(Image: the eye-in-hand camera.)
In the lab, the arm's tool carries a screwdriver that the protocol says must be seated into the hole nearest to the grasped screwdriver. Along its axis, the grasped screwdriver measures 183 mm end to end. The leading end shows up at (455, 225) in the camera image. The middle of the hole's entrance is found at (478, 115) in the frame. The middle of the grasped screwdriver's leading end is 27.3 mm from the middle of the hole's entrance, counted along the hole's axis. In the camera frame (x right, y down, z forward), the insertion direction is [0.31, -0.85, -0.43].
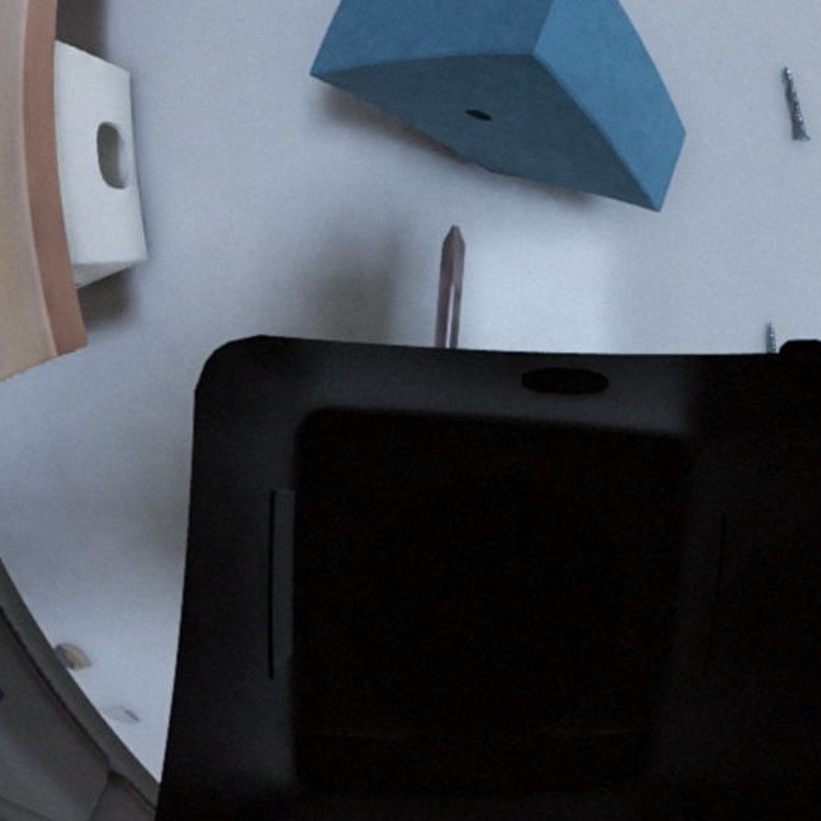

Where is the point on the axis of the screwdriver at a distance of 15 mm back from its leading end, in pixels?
(450, 293)
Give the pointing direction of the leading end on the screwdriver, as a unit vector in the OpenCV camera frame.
[0.07, -0.94, -0.32]
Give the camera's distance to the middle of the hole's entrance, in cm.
11.5 cm
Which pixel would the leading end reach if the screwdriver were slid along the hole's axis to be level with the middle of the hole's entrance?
(495, 114)
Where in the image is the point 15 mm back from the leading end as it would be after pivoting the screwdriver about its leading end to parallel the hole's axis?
(433, 290)
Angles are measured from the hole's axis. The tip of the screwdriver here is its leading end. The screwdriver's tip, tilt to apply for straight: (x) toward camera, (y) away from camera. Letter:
x
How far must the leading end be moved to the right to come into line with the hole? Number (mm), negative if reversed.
-3.3
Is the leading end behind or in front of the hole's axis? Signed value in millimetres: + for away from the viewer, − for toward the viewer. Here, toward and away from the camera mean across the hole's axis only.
-4.5
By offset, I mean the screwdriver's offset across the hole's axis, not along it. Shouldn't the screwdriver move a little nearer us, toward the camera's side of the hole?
No
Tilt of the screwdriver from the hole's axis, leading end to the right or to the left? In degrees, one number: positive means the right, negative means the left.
-13
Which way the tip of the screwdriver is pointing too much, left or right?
It points too much to the left.
